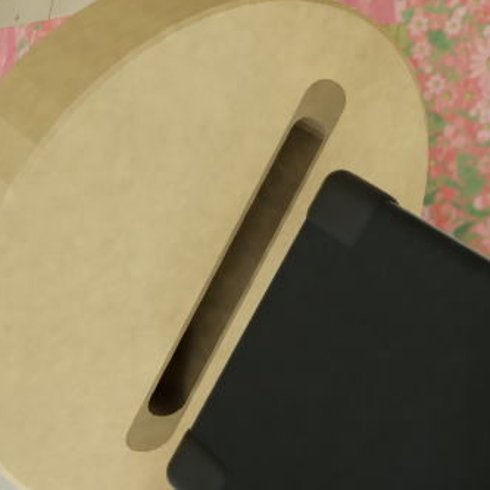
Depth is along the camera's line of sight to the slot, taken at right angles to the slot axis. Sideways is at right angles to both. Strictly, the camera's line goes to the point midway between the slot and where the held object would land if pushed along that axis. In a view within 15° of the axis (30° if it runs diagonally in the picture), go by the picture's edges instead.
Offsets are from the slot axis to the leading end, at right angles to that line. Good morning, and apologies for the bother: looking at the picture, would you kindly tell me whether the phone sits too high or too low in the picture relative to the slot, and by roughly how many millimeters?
Too low, by 7.5 mm
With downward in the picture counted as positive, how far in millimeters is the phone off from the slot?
+7.5 mm
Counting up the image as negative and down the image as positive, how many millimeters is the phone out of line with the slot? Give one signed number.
+7.5 mm
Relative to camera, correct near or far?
Far
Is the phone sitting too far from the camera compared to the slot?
No
